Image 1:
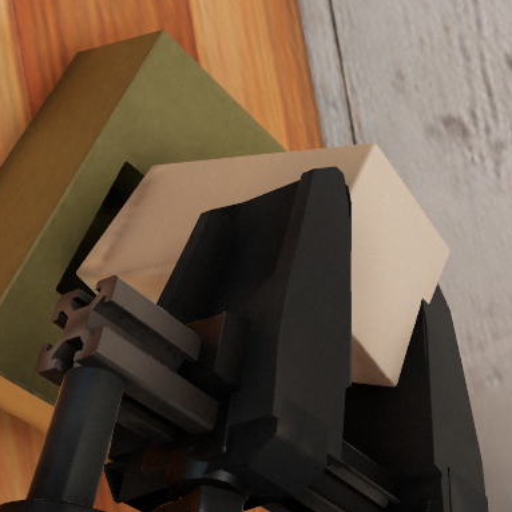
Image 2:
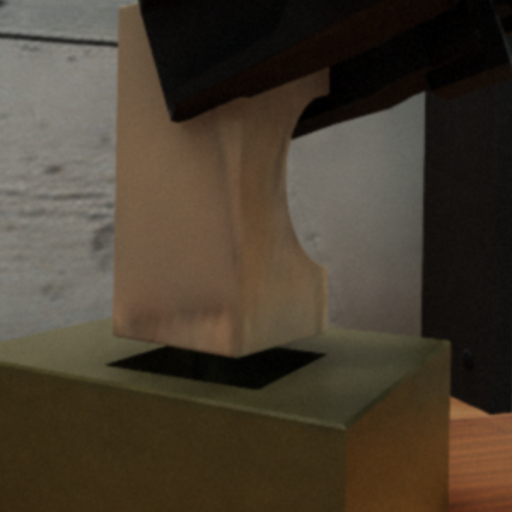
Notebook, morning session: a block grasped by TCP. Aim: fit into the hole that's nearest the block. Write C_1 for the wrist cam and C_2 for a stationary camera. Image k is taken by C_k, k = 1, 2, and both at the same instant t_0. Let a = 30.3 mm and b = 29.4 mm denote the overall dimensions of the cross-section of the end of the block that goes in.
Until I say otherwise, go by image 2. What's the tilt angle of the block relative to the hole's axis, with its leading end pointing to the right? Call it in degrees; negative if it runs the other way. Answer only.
0
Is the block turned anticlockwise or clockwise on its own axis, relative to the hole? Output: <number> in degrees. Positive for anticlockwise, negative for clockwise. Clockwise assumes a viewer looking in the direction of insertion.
-9
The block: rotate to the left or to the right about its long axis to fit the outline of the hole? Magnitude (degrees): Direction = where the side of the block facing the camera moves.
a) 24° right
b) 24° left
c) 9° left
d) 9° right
d
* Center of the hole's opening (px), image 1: [142, 260]
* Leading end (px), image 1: [156, 261]
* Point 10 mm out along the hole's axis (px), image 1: [171, 260]
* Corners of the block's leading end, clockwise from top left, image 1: [151, 164], [227, 252], [160, 361], [71, 271]
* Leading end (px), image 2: [221, 335]
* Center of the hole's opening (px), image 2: [220, 359]
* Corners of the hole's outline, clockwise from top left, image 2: [102, 365], [195, 336], [328, 354], [256, 391]
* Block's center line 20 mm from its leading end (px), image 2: [222, 231]
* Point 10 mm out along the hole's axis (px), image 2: [221, 307]
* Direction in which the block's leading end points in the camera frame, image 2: [-0.01, 1.00, 0.00]
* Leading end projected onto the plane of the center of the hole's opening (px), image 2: [221, 359]
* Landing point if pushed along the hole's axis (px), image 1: [143, 260]
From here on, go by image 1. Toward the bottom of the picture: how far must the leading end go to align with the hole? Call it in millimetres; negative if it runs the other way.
-0.1
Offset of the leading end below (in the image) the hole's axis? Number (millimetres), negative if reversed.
0.1
